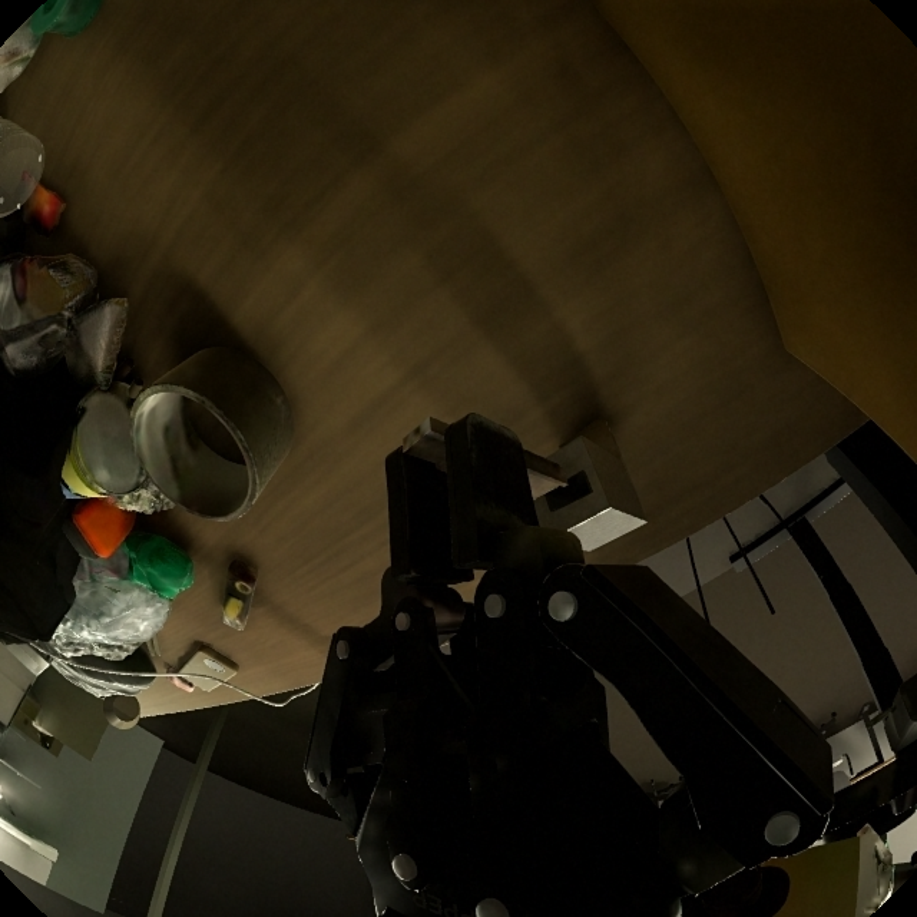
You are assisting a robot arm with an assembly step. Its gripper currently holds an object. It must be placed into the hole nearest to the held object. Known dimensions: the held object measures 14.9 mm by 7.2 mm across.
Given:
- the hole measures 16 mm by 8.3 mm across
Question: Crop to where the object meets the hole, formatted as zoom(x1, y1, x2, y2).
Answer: zoom(370, 360, 580, 570)
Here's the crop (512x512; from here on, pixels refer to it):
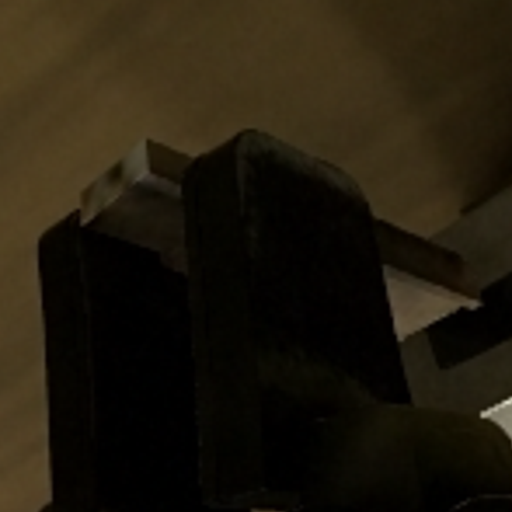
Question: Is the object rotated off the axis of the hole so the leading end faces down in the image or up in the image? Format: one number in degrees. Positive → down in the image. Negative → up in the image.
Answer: 0
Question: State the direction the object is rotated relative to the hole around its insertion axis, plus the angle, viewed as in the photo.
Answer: clockwise, 4°
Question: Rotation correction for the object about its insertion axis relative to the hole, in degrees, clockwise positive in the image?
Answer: -4
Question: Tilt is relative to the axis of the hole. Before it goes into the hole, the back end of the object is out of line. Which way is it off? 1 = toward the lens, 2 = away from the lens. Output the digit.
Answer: 2
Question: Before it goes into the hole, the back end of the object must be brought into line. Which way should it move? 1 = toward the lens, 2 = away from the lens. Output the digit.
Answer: 1
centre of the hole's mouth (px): (481, 322)
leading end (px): (434, 303)
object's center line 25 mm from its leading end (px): (306, 255)
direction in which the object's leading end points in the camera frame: [0.75, 0.27, 0.60]
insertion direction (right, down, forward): [0.68, 0.24, 0.69]
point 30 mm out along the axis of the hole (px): (364, 278)
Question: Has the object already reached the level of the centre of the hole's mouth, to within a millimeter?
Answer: no
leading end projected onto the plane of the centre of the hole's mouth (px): (481, 321)
